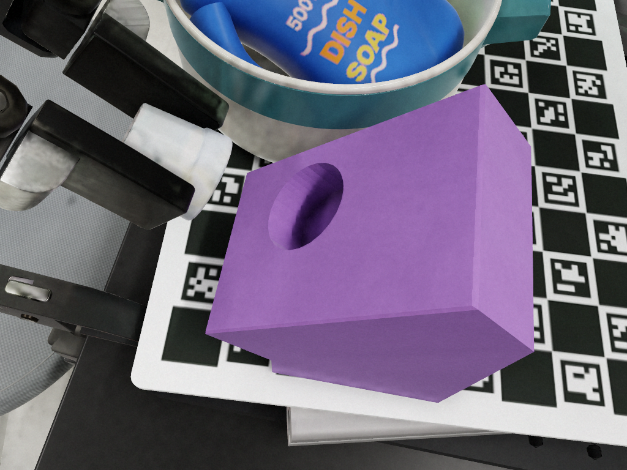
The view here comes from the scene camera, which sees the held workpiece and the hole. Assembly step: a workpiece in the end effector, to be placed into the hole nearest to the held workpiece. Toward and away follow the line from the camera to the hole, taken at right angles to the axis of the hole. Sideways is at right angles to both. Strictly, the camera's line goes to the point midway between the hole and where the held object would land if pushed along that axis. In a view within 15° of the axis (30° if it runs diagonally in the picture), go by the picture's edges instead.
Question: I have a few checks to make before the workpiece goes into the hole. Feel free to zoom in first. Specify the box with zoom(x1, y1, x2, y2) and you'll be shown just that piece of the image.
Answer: zoom(60, 80, 360, 380)
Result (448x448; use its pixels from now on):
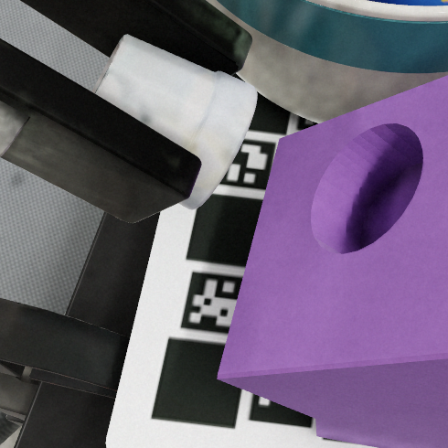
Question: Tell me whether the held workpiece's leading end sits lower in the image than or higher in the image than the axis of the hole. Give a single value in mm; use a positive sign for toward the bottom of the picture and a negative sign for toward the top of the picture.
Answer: 8.5
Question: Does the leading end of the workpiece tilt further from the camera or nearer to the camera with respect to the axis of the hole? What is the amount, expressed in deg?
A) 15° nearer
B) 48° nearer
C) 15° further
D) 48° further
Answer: A
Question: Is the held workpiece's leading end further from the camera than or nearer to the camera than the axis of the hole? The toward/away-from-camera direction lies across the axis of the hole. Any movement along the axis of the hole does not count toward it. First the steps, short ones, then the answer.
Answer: Leading end at (224, 149), hole at (364, 186)
Gap along the axis ≈ 21.4 mm
Pushed straight in, it lands at (307, 202)
Its miss has a component of 37.6 px further from the camera
Scale that way ≈ 3.02 px/mm
Offset = 37.6 / 3.02 = 12.5 mm
Answer: Further
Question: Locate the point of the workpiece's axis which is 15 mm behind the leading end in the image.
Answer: (147, 108)
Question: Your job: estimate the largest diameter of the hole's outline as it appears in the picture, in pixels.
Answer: 148
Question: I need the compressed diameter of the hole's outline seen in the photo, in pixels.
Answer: 88
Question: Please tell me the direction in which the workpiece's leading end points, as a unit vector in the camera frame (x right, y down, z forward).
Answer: [0.81, 0.43, 0.40]
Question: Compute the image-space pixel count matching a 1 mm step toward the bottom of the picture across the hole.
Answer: 5.4
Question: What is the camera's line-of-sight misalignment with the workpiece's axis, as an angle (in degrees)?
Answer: 79
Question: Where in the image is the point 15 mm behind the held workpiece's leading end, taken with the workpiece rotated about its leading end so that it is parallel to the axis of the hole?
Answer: (155, 105)
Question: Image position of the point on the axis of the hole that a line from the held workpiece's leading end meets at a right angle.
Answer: (280, 127)
